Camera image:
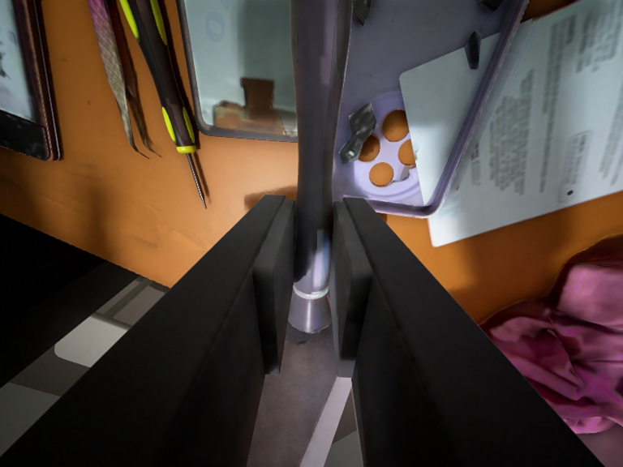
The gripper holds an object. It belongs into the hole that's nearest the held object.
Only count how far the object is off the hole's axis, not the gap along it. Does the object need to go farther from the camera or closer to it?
Farther from the camera, by 4.3 mm.

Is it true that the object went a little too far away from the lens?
No

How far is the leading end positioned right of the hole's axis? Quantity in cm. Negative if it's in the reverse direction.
+0.47

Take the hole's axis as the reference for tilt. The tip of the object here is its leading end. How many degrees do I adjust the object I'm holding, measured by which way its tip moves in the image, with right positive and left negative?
5°

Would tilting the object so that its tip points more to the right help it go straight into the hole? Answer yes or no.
yes
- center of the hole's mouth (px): [299, 322]
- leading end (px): [309, 315]
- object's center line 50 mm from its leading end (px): [314, 189]
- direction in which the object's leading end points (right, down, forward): [-0.03, 0.90, 0.44]
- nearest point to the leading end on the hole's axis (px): [297, 308]
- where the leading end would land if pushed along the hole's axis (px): [311, 330]
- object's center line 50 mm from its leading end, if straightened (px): [300, 189]
